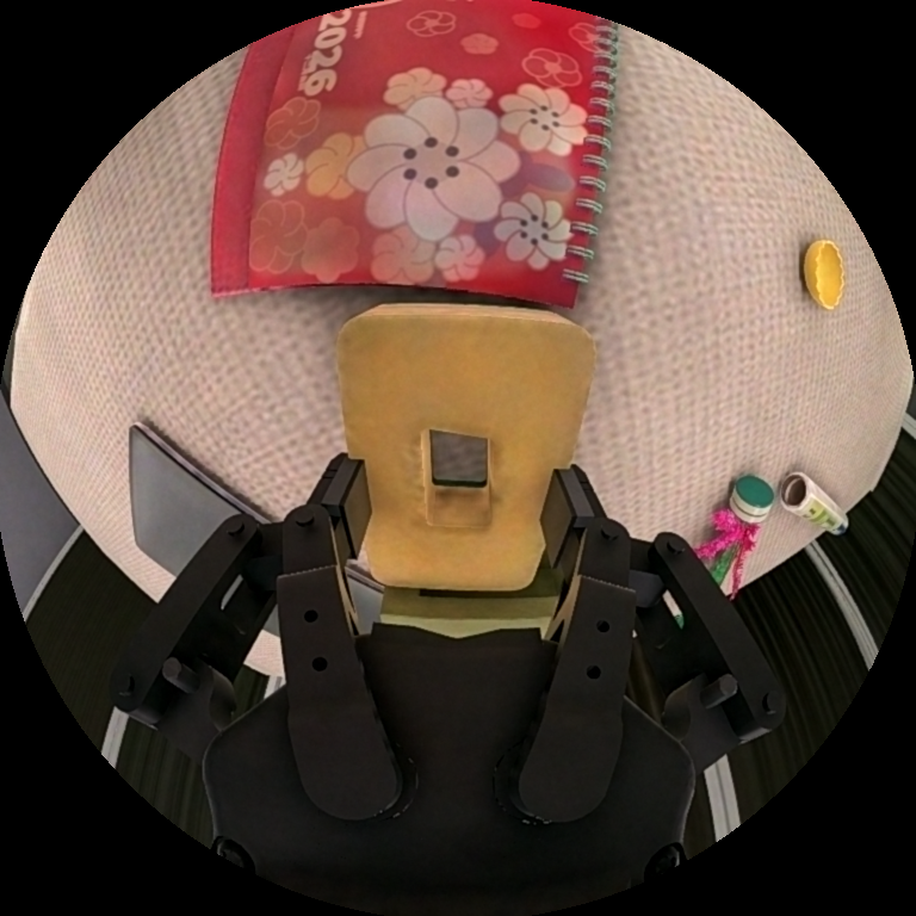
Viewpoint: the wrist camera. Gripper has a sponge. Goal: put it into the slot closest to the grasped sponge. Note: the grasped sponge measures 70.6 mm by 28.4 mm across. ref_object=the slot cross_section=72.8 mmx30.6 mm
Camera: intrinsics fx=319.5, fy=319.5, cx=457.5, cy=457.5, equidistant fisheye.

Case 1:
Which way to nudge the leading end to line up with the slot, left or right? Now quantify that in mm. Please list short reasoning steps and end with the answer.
Leading end at (452, 566), slot at (496, 571)
Gap along the axis ≈ 1.0 mm
Pushed straight in, it lands at (451, 567)
Its miss has a component of 44.1 px left
Scale that way ≈ 2.1 px/mm
Offset = 44.1 / 2.1 = 21.0 mm
Final answer: right, 21.0 mm
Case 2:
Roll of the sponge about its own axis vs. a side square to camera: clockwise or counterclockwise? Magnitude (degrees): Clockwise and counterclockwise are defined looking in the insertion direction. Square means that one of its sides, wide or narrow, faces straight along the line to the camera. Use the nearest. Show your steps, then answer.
Across its leading end, its midline runs from (386, 562) to (517, 567)
Square to the camera, that would run from (386, 561) to (517, 568)
So it's rolled about 1° counterclockwise
Final answer: counterclockwise, 1 deg
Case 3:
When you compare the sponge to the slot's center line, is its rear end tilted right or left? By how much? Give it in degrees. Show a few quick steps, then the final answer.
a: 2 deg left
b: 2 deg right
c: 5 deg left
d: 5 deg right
Leading end at (452, 566)
50 mm back along its center line: (456, 483)
If it were straight, that would be at (460, 484)
The difference has a component of 4.3 px left
At about 2.71 px/mm, that's 4.3 / 2.71 = 1.6 mm
Its rear end leans asin(1.6 / 50) = 2° that way, so its leading end points right
Final answer: a
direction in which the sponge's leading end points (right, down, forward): [-0.05, 0.83, 0.55]
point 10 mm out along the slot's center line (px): (499, 558)
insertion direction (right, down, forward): [-0.08, 0.82, 0.56]
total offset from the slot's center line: 21.1 mm
